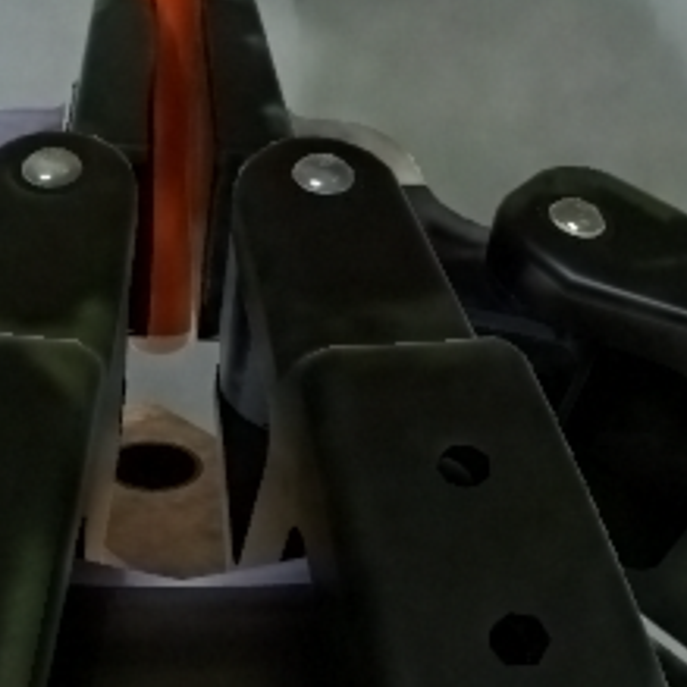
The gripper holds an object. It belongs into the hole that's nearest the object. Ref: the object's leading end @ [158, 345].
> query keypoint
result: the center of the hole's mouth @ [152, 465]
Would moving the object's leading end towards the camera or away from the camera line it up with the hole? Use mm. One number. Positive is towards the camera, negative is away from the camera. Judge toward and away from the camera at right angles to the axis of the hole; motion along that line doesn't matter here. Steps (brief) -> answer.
Leading end at [158, 345], hole at [152, 465]
Gap along the axis ≈ 16.7 mm
Pushed straight in, it lands at [151, 456]
Its miss has a component of 8.9 px away from the camera
Scale that way ≈ 3.82 px/mm
Offset = 8.9 / 3.82 = 2.3 mm
Final answer: 2.3

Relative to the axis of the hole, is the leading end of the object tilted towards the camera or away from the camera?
Towards
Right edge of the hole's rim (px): [196, 466]
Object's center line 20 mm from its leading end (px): [166, 191]
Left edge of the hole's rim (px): [108, 463]
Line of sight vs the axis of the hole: 58°
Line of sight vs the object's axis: 70°
